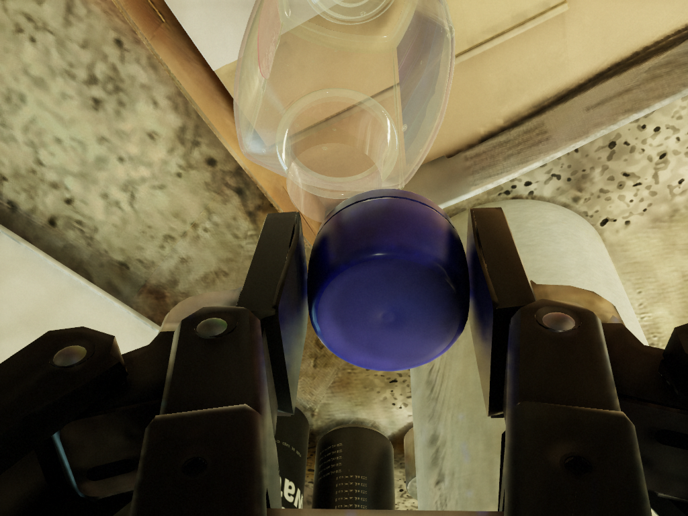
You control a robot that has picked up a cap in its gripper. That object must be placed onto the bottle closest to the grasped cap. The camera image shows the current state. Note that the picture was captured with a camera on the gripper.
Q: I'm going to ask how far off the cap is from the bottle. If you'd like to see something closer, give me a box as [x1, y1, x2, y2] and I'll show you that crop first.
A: [230, 80, 560, 410]
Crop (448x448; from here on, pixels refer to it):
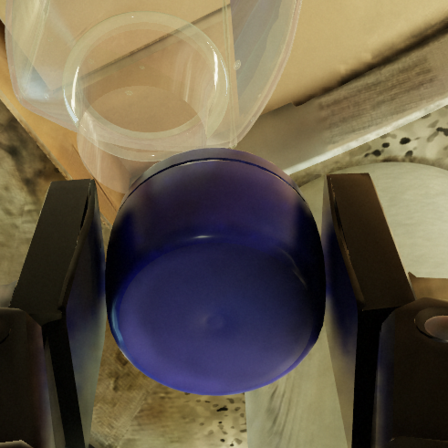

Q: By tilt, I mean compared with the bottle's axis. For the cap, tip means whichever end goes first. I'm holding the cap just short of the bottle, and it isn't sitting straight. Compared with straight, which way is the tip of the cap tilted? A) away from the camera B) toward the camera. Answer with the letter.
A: A

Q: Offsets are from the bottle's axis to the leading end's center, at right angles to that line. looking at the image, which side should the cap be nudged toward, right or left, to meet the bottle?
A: left

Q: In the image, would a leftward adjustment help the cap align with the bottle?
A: Yes

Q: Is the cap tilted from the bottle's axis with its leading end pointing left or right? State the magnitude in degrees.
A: 1° right

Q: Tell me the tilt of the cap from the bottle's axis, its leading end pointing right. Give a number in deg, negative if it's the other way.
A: +1

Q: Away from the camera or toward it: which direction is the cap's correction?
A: Away from the camera.

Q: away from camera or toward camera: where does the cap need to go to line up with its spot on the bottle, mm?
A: away from camera, 1.0 mm

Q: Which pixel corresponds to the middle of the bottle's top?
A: (141, 143)

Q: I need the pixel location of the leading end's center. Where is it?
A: (213, 231)

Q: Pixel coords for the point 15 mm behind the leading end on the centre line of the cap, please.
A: (214, 291)

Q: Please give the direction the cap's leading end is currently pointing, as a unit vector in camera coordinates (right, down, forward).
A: [0.04, -0.56, 0.83]

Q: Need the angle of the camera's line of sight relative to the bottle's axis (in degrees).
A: 33

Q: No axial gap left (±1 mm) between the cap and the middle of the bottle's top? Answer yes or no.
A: No

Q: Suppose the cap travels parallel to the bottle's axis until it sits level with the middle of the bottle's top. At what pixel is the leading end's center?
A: (210, 140)

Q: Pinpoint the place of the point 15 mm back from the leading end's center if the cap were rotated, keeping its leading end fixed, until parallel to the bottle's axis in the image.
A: (215, 298)
